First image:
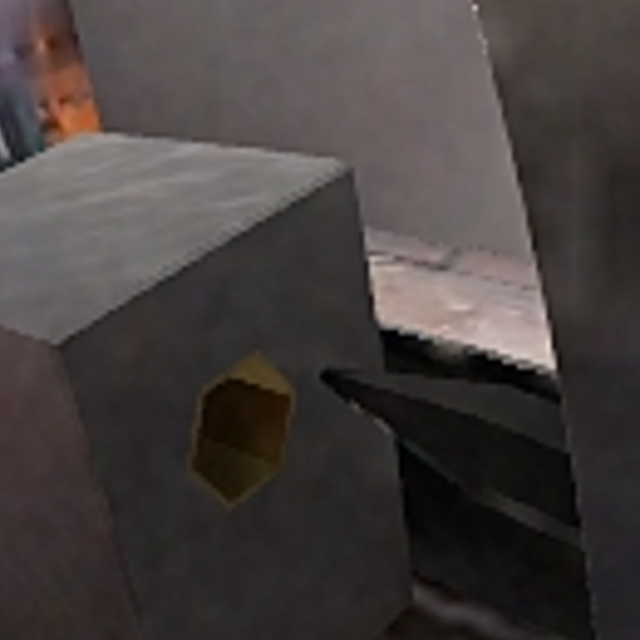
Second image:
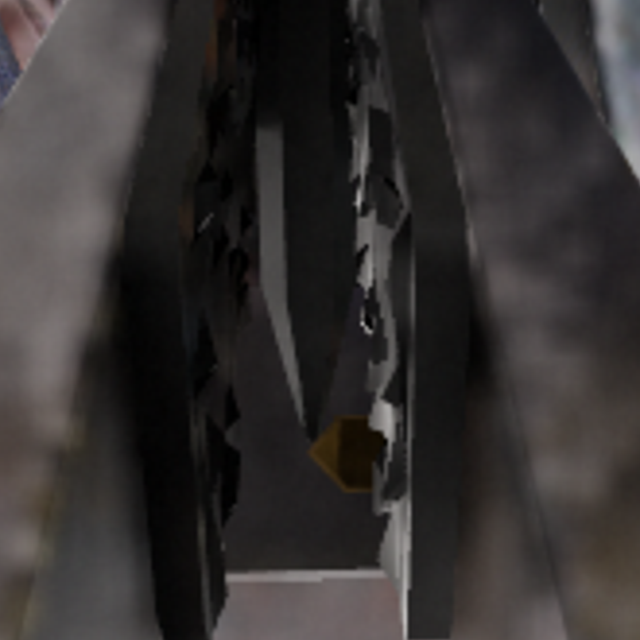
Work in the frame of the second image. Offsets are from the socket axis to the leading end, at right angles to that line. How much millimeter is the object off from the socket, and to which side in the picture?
5.2 mm to the left
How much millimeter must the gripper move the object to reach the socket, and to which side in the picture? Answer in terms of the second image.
5.2 mm to the right
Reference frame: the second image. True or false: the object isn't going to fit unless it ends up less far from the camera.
False
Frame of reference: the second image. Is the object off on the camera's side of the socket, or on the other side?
the camera's side
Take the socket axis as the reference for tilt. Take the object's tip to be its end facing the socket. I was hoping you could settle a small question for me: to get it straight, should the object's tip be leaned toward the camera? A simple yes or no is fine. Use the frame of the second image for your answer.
No
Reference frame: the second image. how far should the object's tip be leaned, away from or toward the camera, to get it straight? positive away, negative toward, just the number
+6°
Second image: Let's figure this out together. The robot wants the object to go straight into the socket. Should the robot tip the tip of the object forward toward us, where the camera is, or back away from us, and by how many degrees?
Back away from us, 6 degrees.
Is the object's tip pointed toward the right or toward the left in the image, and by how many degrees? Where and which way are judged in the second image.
Toward the right, 3°
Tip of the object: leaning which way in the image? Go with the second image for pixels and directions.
Right
